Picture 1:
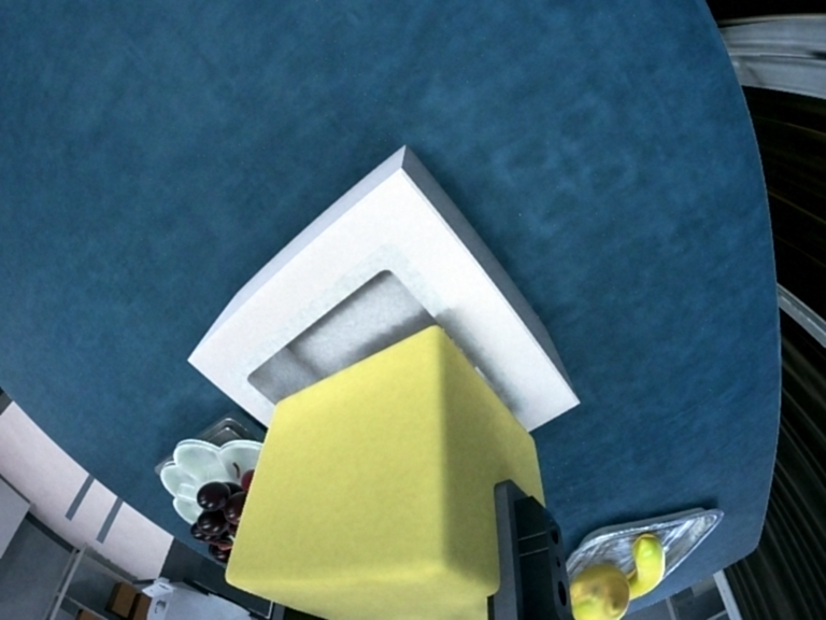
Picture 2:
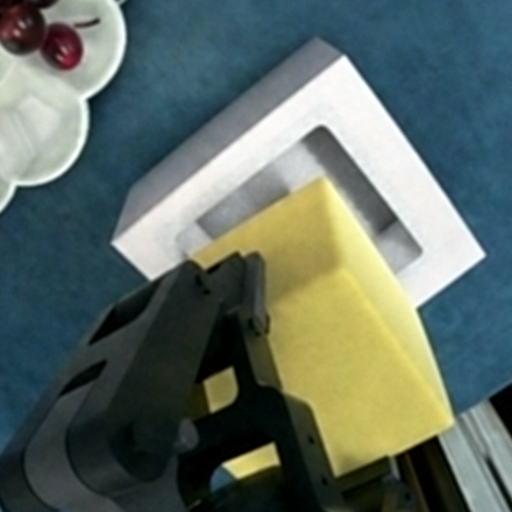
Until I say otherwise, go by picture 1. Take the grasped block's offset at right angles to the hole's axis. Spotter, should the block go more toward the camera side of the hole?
Yes

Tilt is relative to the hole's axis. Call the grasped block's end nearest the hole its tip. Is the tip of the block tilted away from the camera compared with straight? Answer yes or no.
no

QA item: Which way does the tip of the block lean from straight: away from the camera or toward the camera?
The tip leans 8° toward the camera.

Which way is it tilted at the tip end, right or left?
right

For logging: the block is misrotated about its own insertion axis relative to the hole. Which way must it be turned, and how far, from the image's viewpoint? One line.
counterclockwise 4 degrees

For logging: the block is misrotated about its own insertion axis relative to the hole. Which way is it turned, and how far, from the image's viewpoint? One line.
clockwise 4 degrees

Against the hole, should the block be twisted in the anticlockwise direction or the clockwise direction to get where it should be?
anticlockwise

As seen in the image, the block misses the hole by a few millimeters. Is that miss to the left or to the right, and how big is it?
To the right, 13 mm

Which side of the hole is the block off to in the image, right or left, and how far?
Right, 13 mm

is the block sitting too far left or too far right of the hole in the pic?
too far right
